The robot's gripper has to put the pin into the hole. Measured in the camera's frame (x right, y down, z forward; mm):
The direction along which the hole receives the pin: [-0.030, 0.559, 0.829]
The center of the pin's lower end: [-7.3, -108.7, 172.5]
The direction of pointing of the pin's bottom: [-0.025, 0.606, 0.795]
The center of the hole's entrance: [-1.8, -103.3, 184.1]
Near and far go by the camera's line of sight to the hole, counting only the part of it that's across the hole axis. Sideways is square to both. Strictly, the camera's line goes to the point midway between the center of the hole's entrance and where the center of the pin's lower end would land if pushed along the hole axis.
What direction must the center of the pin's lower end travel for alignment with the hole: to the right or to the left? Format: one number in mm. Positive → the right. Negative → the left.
5.9

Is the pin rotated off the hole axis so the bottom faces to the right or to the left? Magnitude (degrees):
0 deg

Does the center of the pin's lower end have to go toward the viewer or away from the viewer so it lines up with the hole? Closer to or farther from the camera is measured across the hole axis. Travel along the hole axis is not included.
away

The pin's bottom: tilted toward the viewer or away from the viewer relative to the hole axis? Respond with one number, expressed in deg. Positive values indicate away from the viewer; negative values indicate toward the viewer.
-3
